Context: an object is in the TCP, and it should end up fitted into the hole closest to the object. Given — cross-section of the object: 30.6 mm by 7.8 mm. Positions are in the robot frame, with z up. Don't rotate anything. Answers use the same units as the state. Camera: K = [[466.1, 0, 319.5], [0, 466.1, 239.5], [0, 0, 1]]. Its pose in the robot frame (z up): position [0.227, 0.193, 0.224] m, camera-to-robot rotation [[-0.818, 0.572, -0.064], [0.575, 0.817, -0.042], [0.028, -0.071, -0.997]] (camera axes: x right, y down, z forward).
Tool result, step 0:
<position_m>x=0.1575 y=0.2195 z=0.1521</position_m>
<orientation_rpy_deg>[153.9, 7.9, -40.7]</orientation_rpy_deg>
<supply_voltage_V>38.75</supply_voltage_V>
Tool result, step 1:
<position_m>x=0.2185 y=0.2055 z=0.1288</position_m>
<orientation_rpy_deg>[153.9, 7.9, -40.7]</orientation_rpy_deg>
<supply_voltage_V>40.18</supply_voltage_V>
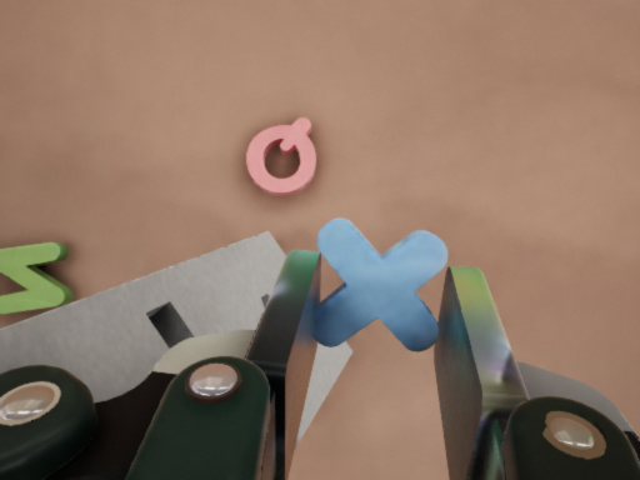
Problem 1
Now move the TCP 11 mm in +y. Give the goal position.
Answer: x=0.2185 y=0.2165 z=0.1288
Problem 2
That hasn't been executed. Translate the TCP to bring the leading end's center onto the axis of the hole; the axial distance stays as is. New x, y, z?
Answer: x=0.2158 y=0.1966 z=0.1226
